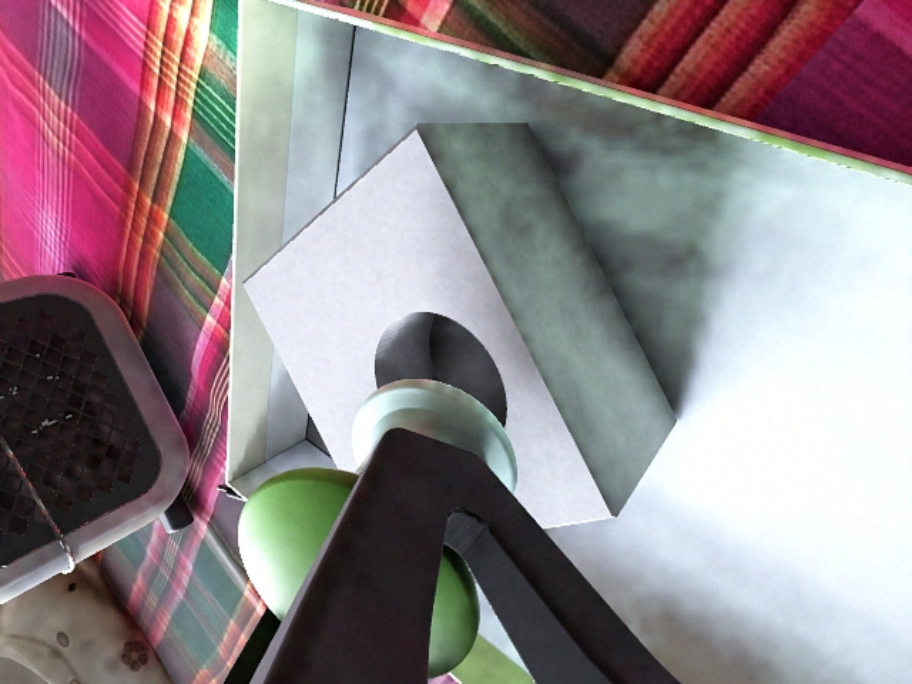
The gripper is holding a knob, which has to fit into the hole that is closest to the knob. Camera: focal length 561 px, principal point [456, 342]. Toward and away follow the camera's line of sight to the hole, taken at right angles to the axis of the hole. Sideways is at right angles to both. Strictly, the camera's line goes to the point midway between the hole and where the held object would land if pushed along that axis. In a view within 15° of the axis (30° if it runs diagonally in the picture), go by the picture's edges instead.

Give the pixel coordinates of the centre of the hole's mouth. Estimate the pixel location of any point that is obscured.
[435, 390]
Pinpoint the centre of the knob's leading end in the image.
[434, 454]
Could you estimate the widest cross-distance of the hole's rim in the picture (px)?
164 px
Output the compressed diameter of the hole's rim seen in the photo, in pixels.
118 px
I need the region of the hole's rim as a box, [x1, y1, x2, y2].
[374, 311, 507, 464]
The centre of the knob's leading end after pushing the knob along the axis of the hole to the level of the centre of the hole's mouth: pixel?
[476, 421]
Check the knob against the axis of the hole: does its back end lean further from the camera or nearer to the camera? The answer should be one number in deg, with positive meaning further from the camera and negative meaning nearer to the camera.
-8
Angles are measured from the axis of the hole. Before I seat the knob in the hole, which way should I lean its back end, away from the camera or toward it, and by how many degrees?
Away from the camera, by 8 degrees.
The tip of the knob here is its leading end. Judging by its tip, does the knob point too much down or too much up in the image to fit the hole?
up
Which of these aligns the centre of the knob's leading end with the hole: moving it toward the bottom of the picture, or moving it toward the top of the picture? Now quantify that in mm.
up, 9.7 mm
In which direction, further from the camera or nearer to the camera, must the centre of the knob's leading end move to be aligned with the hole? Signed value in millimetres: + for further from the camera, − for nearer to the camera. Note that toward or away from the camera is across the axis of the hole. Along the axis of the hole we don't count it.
4.2
